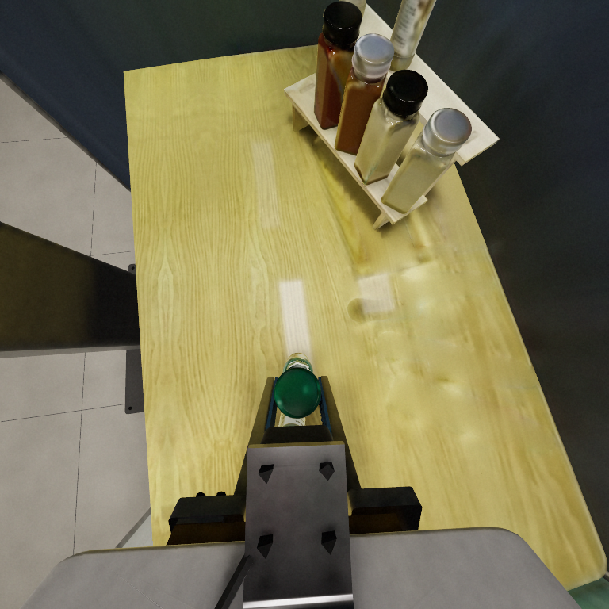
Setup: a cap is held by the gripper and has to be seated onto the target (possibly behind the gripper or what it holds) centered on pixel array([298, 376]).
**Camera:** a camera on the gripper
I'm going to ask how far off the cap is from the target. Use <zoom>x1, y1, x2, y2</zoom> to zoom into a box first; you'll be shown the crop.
<zoom>250, 330, 350, 430</zoom>
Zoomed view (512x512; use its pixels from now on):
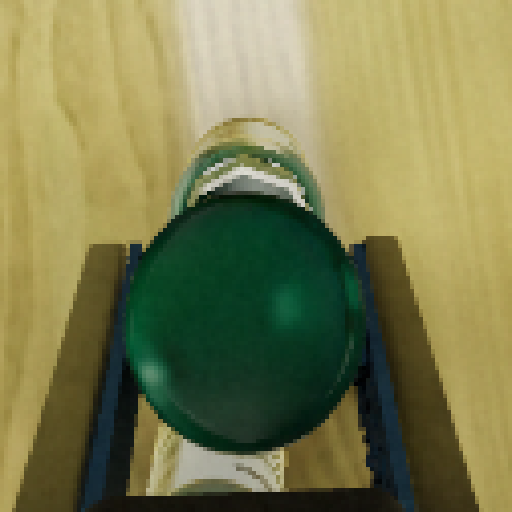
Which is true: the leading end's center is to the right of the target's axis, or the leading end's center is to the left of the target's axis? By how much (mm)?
0 mm
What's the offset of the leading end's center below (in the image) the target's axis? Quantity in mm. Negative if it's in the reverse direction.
8
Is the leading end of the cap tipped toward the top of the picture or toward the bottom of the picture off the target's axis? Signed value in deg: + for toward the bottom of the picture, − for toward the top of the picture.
23
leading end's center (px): [245, 335]
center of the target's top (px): [247, 240]
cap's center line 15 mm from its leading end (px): [245, 321]
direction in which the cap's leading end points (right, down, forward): [-0.03, 0.54, 0.84]
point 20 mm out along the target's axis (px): [246, 261]
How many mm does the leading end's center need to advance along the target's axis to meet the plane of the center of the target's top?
Can't tell exactly from nearly end-on: probably 21 to 43 mm. A look from the side would settle it.
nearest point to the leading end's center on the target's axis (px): [246, 281]
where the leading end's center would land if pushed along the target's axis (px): [246, 284]
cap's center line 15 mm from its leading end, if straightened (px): [244, 364]
